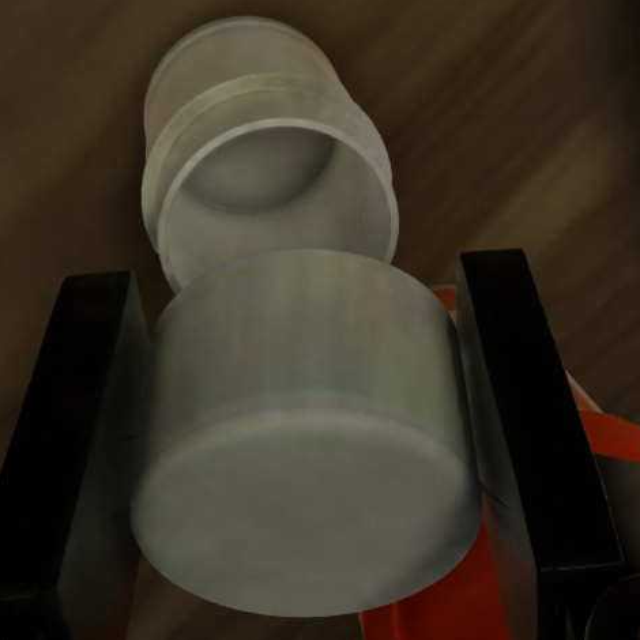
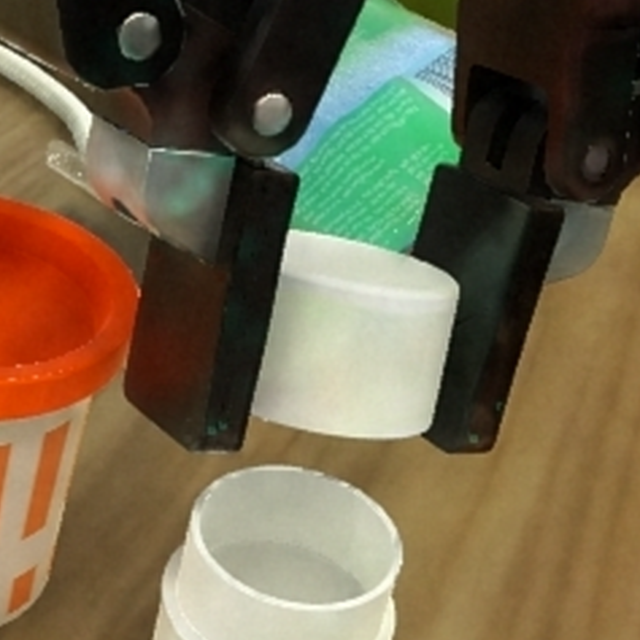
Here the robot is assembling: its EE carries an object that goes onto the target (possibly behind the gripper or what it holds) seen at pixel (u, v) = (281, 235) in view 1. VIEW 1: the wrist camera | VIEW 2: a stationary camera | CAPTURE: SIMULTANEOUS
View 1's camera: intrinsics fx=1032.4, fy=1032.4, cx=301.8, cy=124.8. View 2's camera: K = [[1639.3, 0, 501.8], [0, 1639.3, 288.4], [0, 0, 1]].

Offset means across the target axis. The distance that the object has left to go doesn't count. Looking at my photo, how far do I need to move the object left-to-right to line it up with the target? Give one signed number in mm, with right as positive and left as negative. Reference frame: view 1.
+2 mm
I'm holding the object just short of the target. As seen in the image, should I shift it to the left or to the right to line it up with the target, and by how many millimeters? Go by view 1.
To the right, 2 mm
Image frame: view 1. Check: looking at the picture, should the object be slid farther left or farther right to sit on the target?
Farther right
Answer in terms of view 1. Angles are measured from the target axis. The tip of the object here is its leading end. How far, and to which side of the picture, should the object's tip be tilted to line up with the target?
12.4° to the left
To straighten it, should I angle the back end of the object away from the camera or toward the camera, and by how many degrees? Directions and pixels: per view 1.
Toward the camera, 15.9 degrees
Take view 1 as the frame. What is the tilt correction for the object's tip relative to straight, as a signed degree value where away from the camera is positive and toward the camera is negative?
+15.9°
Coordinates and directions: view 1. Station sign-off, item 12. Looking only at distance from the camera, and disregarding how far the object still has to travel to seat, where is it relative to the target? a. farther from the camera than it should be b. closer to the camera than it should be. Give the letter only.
a
